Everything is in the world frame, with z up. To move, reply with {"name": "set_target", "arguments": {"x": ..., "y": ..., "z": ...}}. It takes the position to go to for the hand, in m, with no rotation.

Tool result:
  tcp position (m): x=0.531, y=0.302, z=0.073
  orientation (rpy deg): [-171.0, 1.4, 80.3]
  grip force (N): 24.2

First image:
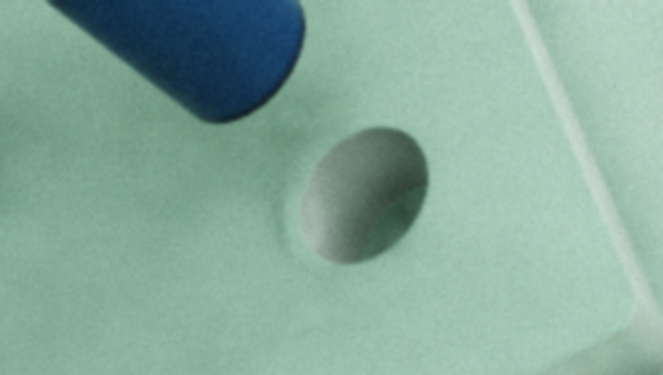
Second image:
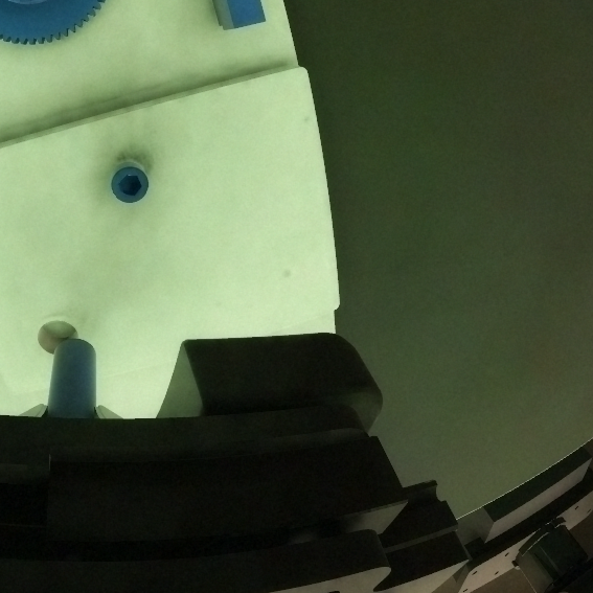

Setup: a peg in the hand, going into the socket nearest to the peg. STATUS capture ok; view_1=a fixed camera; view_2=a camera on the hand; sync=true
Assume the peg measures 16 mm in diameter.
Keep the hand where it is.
{"name": "set_target", "arguments": {"x": 0.531, "y": 0.302, "z": 0.073}}
